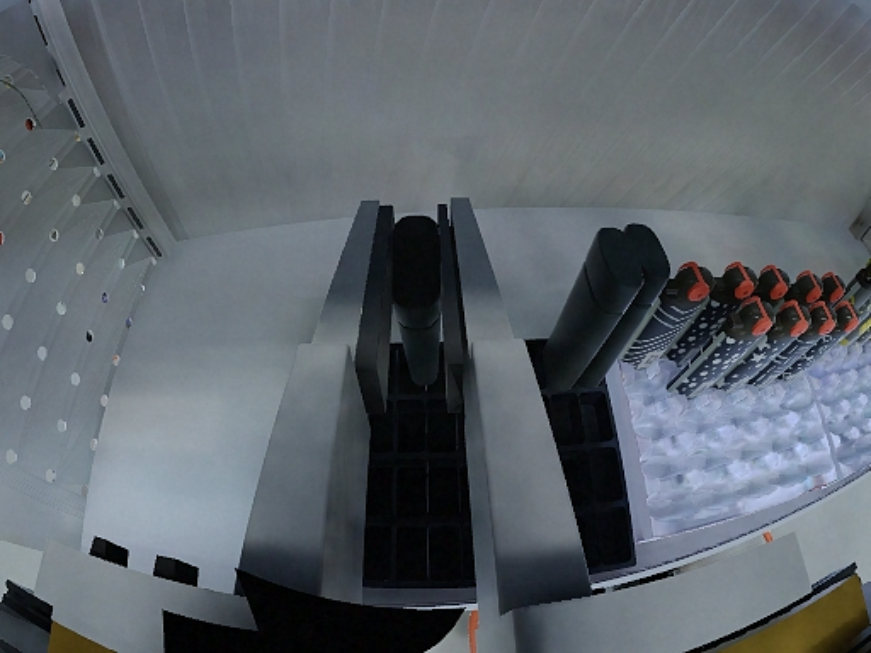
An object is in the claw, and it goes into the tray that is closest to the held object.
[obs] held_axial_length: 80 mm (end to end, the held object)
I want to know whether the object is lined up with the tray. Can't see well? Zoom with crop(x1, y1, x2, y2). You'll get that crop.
crop(230, 60, 610, 440)
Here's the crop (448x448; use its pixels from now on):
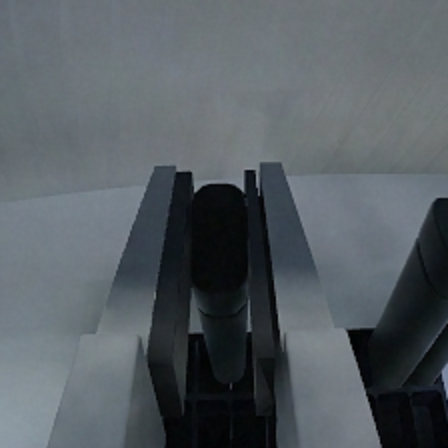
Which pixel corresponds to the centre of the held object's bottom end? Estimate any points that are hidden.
(228, 351)
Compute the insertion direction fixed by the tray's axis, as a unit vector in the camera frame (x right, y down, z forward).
[0.02, 0.55, 0.83]
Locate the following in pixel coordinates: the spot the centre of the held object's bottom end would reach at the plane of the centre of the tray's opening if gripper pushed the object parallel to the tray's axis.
(228, 356)
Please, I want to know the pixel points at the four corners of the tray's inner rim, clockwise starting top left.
(96, 339), (366, 333), (376, 388), (88, 394)
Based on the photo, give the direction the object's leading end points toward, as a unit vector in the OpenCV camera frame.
[-0.01, 0.33, 0.94]
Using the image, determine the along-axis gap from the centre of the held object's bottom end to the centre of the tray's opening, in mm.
3.5 mm
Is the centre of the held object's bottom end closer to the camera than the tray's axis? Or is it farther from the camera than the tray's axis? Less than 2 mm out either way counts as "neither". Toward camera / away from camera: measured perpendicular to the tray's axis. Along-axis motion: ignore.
Farther
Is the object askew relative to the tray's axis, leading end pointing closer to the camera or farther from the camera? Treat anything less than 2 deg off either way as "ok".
Farther
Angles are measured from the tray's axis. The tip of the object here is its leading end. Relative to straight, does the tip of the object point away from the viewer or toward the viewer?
away
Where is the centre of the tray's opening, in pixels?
(230, 364)
